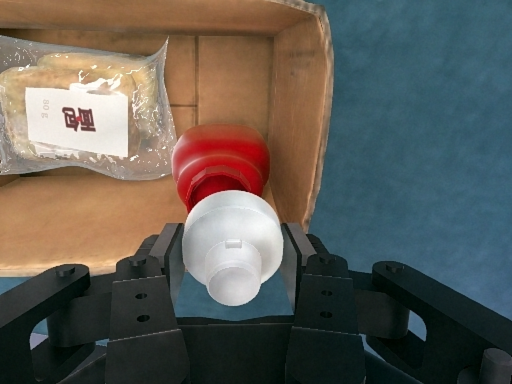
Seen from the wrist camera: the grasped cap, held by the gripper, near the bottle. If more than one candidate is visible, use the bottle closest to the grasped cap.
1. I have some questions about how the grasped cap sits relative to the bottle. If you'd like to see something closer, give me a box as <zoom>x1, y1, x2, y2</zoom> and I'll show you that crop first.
<zoom>140, 110, 320, 290</zoom>
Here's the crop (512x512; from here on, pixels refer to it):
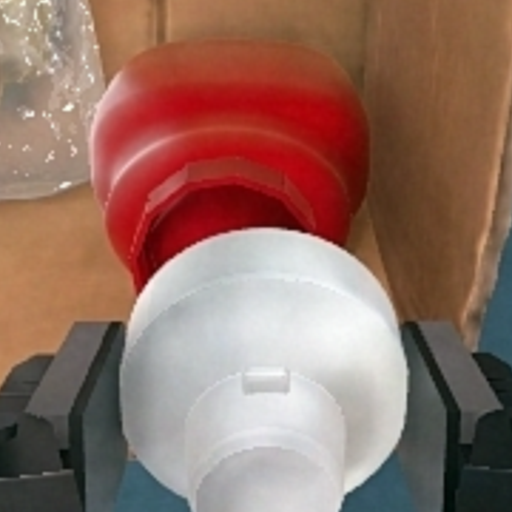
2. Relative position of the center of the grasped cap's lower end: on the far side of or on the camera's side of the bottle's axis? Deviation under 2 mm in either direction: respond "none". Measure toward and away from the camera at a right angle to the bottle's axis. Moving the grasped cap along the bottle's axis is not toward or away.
none
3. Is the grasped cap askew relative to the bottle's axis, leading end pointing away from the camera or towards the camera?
towards
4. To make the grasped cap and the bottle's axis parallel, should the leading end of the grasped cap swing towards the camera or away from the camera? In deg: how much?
7 degrees away
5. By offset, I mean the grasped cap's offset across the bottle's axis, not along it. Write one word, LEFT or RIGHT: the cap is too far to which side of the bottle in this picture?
RIGHT
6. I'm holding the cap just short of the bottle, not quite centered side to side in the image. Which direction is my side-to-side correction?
Leftward.
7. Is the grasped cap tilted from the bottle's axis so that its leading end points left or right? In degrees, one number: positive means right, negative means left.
0
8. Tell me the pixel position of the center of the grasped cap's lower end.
(264, 347)
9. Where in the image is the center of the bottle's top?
(227, 268)
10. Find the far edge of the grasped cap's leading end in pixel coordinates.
(262, 456)
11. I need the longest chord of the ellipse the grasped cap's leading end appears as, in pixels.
271
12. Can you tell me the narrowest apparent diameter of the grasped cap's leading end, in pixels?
228
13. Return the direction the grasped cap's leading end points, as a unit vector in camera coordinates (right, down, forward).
[-0.06, -0.45, 0.89]
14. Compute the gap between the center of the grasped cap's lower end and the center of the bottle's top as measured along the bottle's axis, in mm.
34.7
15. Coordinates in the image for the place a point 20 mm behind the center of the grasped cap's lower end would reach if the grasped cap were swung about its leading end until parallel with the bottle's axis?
(266, 412)
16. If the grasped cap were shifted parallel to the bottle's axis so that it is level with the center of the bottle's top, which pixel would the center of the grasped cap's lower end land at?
(260, 265)
